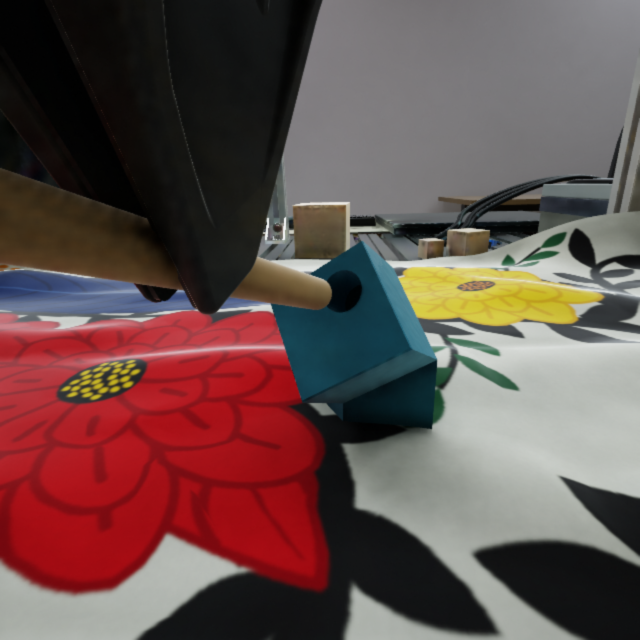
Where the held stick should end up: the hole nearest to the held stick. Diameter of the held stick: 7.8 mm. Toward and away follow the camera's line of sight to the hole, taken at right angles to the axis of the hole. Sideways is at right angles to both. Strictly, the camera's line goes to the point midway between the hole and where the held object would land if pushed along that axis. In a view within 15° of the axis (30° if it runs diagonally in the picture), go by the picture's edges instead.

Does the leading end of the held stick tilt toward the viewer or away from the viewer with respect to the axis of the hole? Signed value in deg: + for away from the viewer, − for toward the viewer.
+11
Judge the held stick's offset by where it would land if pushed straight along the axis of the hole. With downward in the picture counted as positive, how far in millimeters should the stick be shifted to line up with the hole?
-3.6 mm
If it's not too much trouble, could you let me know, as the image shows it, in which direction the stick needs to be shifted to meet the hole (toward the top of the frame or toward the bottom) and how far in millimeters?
Toward the top of the frame, 3.6 mm
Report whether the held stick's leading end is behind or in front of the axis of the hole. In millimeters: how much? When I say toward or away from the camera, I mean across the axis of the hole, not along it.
in front, 3.4 mm
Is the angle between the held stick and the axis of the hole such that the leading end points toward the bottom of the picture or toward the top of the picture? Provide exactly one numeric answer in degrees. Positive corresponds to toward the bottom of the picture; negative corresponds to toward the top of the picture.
-4
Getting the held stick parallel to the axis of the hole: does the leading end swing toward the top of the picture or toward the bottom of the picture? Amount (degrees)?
down, 4°
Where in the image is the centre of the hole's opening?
[341, 291]
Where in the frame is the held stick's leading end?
[318, 294]
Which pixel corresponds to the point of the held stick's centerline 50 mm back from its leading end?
[168, 257]
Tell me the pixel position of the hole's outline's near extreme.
[359, 300]
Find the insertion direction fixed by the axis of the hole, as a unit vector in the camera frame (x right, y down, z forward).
[0.49, 0.19, 0.85]
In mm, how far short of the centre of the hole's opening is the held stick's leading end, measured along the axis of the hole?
15.2 mm
